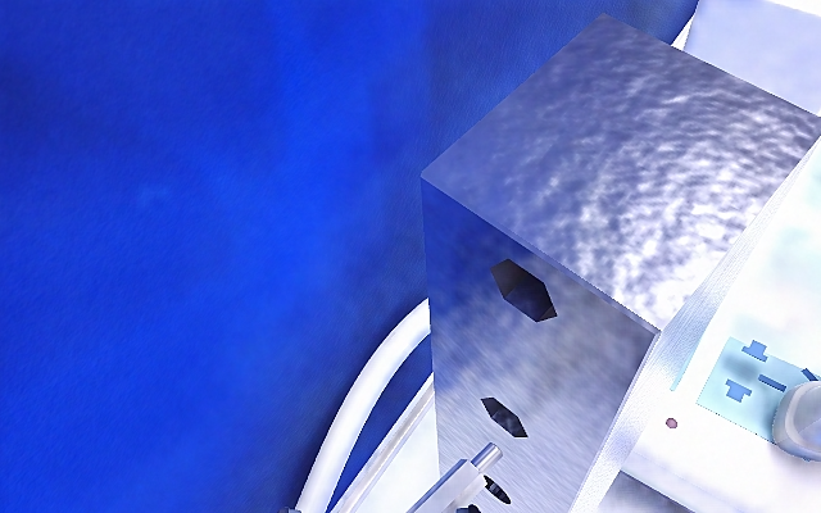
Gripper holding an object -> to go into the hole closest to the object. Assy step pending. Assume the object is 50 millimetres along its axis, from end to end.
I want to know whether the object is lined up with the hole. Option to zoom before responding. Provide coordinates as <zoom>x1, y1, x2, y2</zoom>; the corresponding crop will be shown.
<zoom>340, 313, 540, 513</zoom>
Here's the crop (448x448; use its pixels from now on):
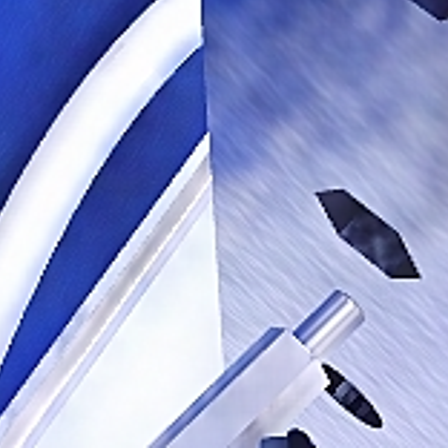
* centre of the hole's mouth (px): [367, 234]
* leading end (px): [351, 304]
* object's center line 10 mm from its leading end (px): [249, 405]
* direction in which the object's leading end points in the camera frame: [0.73, -0.58, 0.36]
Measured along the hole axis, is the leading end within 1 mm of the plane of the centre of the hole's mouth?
no
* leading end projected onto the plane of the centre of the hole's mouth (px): [385, 264]
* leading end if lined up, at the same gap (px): [332, 275]
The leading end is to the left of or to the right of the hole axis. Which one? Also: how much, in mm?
right, 2.3 mm
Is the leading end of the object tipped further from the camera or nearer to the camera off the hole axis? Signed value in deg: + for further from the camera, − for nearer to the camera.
0
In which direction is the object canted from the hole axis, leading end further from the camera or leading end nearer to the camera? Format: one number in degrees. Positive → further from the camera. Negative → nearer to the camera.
0
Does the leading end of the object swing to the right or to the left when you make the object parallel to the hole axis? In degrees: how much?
left, 4°
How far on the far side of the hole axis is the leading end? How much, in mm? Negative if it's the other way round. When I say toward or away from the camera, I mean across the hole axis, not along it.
2.1
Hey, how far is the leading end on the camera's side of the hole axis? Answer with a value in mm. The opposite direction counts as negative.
-2.1
